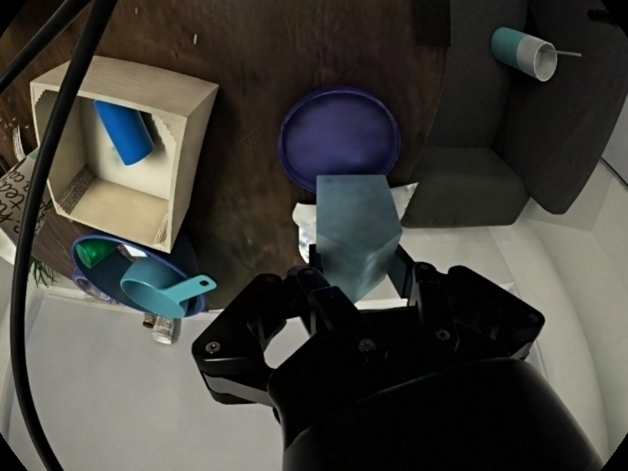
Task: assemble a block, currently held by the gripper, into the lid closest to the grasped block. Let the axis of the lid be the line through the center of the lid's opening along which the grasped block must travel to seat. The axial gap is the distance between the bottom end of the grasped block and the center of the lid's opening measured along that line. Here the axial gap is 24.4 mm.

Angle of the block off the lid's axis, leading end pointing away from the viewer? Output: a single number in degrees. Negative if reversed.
0
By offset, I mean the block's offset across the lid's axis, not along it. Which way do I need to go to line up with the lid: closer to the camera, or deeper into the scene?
Closer to the camera.
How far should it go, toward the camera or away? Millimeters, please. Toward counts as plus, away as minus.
+30.8 mm
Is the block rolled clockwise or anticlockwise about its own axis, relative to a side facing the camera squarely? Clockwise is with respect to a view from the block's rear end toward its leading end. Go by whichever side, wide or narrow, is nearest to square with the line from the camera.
Clockwise
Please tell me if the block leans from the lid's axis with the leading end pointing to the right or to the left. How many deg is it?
0°
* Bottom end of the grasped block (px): (348, 200)
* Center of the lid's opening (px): (340, 150)
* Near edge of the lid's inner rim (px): (328, 94)
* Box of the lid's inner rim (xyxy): [280, 92, 398, 195]
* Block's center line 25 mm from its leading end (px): (352, 225)
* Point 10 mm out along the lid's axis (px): (341, 156)
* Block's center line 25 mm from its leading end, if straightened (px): (352, 225)
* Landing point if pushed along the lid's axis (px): (344, 181)
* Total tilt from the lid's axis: 0°
